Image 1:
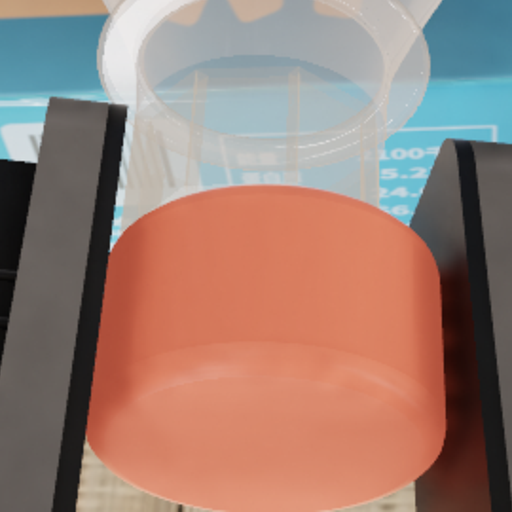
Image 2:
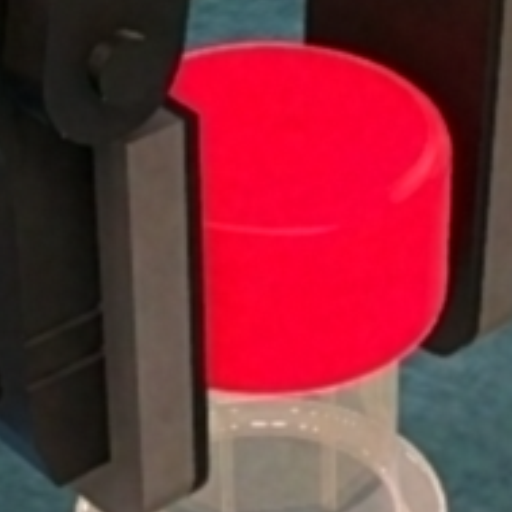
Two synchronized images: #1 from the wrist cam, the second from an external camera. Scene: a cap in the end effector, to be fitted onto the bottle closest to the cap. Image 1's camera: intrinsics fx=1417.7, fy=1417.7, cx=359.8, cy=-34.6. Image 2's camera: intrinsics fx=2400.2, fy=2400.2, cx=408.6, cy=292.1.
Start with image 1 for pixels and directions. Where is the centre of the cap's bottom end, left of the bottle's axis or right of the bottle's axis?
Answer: right
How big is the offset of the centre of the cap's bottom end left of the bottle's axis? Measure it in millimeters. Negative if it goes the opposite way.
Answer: -2
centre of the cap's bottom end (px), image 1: (273, 269)
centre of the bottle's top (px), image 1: (253, 258)
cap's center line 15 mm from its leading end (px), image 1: (265, 431)
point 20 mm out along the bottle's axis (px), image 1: (240, 475)
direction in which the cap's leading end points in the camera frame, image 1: [0.00, -0.73, 0.68]
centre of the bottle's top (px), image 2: (255, 317)
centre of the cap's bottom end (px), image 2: (269, 296)
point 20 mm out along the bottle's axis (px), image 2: (249, 111)
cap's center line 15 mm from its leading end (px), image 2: (268, 144)
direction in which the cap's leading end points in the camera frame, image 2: [-0.02, 0.81, 0.59]
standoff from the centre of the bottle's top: 1 mm
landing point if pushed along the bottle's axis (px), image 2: (270, 307)
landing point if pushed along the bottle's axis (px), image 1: (274, 258)
